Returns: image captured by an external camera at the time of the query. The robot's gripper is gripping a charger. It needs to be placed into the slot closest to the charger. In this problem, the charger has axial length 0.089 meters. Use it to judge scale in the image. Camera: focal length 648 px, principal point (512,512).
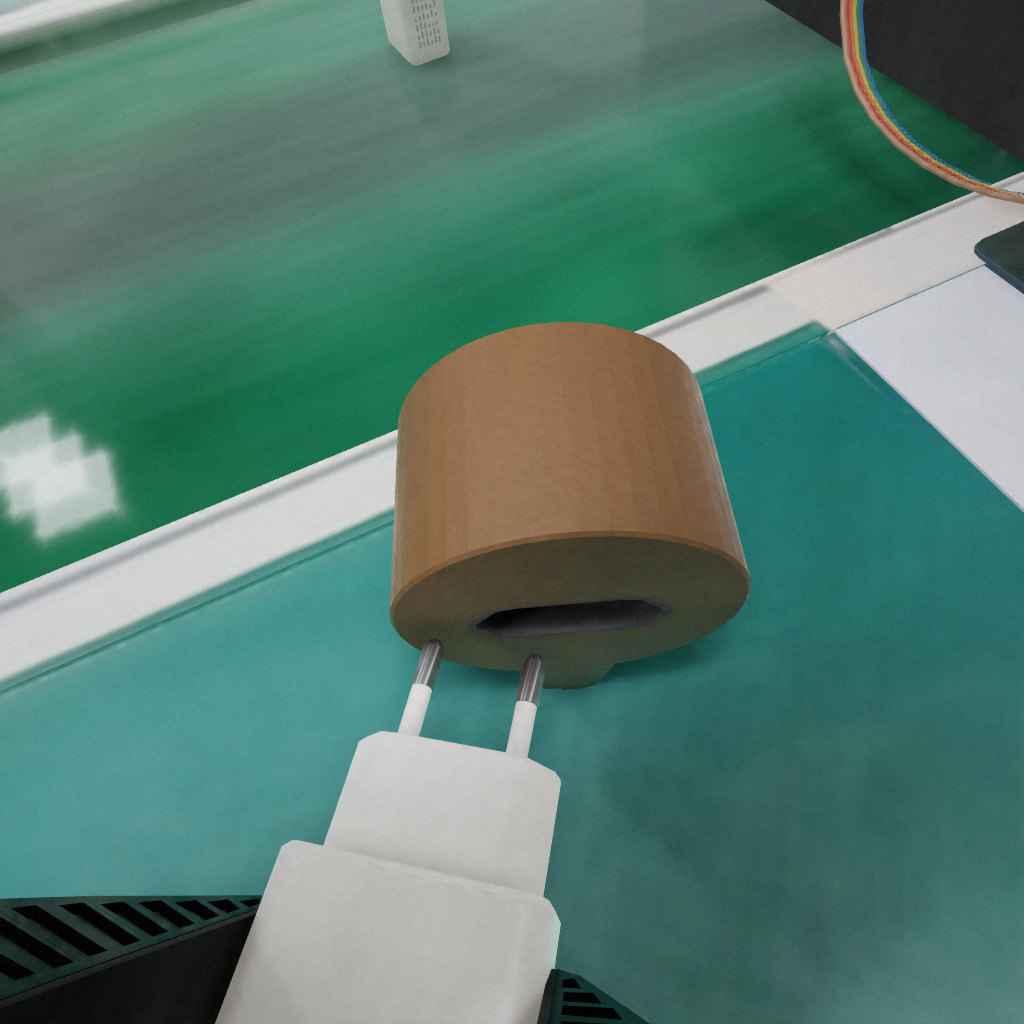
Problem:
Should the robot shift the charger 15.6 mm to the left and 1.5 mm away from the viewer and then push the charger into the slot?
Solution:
No. That move goes the wrong way. Swing the charger's rear end 15 degrees to the right and 6 degrees away from the viewer, pivoting on its leading end. Move the charger 15.6 mm to the right and 1.5 mm away from the viewer. Then slide it straight in.
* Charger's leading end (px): (485,648)
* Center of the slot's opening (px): (568,618)
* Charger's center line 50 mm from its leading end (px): (400,986)
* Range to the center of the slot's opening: 12.2 cm
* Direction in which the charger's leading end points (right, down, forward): [0.20, -0.79, 0.58]
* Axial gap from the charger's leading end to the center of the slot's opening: 5.1 mm
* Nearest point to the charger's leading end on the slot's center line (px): (571,645)
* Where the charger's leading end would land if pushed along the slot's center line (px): (484,621)
